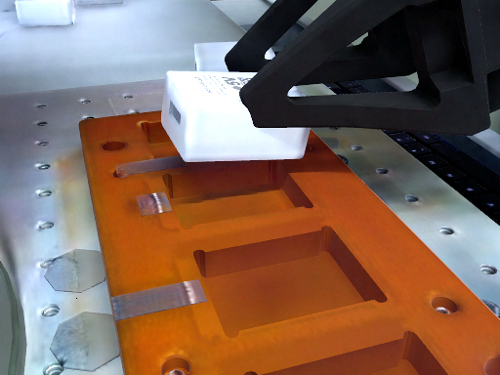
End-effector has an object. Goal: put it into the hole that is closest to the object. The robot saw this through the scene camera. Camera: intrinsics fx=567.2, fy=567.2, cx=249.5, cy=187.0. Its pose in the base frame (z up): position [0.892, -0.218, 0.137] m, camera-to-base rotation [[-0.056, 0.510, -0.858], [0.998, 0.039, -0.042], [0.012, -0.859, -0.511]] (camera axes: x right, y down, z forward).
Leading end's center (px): [229, 142]
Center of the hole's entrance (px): [234, 190]
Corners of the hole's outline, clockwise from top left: [160, 175], [276, 157], [315, 207], [182, 230]
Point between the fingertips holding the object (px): [237, 90]
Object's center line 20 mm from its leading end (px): [238, 92]
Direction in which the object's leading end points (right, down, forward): [-0.18, 0.86, 0.49]
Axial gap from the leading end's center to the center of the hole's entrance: 1.13 cm
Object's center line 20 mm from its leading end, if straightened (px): [229, 92]
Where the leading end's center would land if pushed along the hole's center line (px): [229, 168]
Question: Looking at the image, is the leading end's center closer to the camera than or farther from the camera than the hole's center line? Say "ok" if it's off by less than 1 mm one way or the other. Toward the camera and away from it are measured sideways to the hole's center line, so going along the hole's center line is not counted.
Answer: Farther
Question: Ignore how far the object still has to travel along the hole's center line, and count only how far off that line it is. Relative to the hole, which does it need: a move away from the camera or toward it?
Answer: toward
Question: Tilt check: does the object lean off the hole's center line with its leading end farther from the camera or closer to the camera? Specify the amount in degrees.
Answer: Closer, 1°
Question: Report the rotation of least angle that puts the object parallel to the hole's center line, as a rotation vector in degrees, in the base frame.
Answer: [10, 2, 0]
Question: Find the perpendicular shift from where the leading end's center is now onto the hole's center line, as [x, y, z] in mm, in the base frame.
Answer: [16.5, 3.3, 0.0]
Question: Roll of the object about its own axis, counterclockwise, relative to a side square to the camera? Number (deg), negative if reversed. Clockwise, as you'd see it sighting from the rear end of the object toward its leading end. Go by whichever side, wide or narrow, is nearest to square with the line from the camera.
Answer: 25
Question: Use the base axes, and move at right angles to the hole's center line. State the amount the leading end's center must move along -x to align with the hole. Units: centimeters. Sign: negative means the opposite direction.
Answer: -1.65
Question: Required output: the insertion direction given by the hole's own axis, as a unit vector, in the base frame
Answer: [0.00, 0.00, -1.00]
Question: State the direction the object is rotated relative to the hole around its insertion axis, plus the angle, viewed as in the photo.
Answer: counterclockwise, 4°
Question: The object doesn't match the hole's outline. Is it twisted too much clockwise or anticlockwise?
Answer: anticlockwise
